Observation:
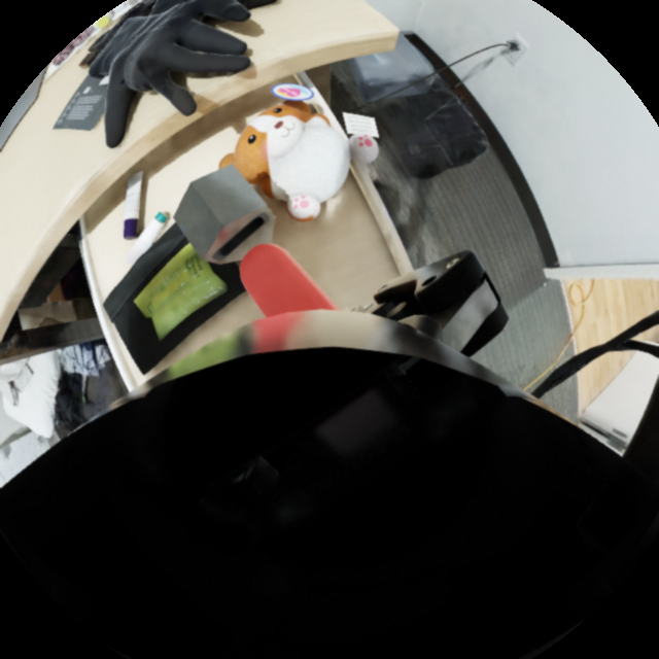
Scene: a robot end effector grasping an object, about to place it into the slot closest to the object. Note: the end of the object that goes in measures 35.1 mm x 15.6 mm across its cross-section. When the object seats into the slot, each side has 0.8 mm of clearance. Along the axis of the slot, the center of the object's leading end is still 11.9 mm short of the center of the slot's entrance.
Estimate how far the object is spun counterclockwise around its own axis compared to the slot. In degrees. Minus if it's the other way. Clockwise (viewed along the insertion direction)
15
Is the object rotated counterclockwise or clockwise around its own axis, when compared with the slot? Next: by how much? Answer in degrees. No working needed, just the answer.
counterclockwise, 15°
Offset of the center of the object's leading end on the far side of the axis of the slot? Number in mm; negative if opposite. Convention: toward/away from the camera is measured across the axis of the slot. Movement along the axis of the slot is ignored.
2.5
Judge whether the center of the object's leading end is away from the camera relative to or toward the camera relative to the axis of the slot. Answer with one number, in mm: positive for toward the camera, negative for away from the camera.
-2.5
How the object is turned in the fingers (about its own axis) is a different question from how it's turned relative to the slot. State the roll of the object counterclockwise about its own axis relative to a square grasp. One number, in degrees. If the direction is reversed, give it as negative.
14
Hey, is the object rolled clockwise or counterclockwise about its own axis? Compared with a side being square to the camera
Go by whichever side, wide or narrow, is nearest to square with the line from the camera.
counterclockwise
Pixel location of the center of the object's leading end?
(251, 251)
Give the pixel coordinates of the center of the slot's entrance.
(241, 237)
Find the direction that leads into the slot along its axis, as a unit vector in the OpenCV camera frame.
[-0.62, -0.78, -0.10]
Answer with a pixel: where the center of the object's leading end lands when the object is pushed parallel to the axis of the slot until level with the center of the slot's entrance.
(241, 238)
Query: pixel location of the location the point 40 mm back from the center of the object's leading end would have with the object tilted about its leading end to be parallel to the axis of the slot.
(288, 299)
